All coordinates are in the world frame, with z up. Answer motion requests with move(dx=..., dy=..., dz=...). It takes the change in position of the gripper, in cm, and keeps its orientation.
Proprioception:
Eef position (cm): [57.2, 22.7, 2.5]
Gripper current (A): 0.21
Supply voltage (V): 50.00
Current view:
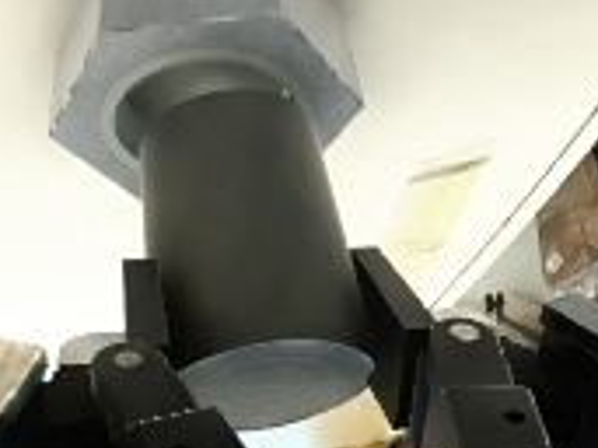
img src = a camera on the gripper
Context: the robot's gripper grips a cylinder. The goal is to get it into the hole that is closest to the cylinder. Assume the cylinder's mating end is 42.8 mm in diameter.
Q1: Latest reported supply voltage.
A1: 50.00 V
